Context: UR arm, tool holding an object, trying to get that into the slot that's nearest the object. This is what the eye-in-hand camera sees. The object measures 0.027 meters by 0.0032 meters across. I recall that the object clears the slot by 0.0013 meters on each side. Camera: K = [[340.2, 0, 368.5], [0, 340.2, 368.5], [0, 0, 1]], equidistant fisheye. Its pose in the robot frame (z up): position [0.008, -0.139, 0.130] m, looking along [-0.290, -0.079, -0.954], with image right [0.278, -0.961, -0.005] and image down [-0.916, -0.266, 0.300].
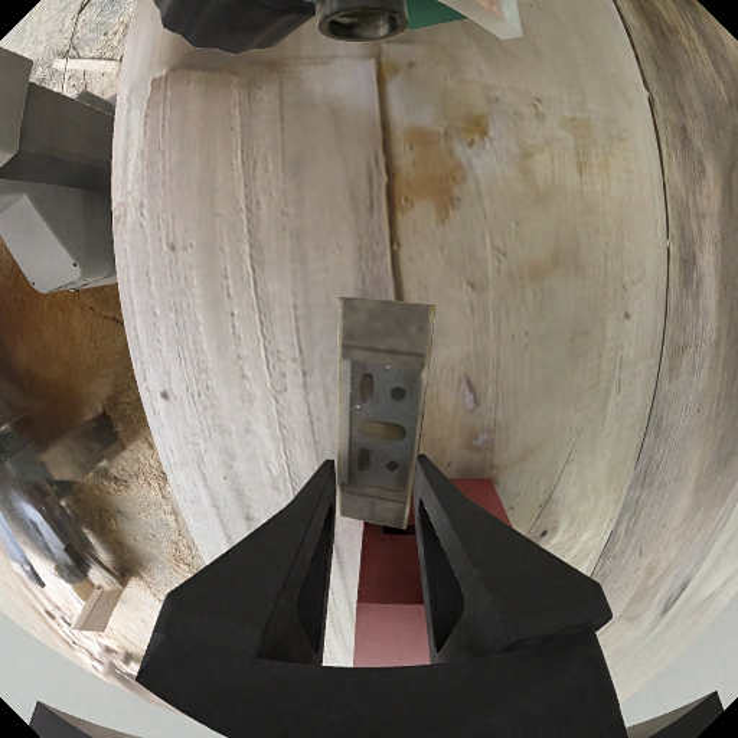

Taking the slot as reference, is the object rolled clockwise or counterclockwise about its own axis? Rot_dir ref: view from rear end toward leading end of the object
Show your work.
Across its leading end, its midline runs from [338, 513] to [406, 526]
Matched to the slot, that would run from [336, 517] to [407, 521]
So it's rolled about 11° clockwise
Answer: clockwise
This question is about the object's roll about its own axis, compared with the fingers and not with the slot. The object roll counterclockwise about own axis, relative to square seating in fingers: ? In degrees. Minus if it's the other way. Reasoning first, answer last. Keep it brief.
Across its leading end, its midline runs from [338, 513] to [406, 526]
Square in the fingers, that would run from [336, 518] to [407, 520]
So it's rolled about 14° clockwise
Answer: -14
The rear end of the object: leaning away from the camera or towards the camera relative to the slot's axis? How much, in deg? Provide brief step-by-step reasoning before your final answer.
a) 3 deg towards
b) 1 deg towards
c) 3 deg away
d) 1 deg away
If it were straight, the object would be seen about 47° from end-on
It's seen about 44° from end-on
Its rear end leans 47 - 44 = 3° towards the camera, so its leading end points away from the camera
Answer: a
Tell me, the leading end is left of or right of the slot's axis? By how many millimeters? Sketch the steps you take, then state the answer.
Leading end at [372, 520], slot at [421, 530]
Gap along the axis ≈ 1.4 mm
Pushed straight in, it lands at [371, 522]
Its miss has a component of 50.6 px left
Scale that way ≈ 2.62 px/mm
Offset = 50.6 / 2.62 = 19.3 mm
Answer: left, 19.3 mm
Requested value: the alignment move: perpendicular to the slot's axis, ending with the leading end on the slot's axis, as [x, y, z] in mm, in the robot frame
[4.3, -18.5, 3.7]
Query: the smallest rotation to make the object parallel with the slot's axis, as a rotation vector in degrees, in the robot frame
[-1, 3, 0]
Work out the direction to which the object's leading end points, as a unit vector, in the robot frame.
[-0.97, -0.23, -0.06]
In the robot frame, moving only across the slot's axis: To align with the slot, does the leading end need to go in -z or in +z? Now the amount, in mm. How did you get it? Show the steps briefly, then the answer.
Move right ≈ 19.3 mm, along [0.22, -0.96, 0.15]
Move away from the camera ≈ -0.7 mm, along [0.03, -0.15, -0.99]
z: 19.3 × 0.15 + -0.7 × -0.99 = 3.6 mm
Answer: +z, 3.6 mm
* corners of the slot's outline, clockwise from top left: [383, 523], [458, 525], [460, 535], [383, 534]
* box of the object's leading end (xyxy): [337, 510, 407, 529]
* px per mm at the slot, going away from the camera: 1.8
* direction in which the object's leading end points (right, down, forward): [-0.05, 0.93, 0.36]
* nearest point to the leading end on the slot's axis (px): [422, 527]
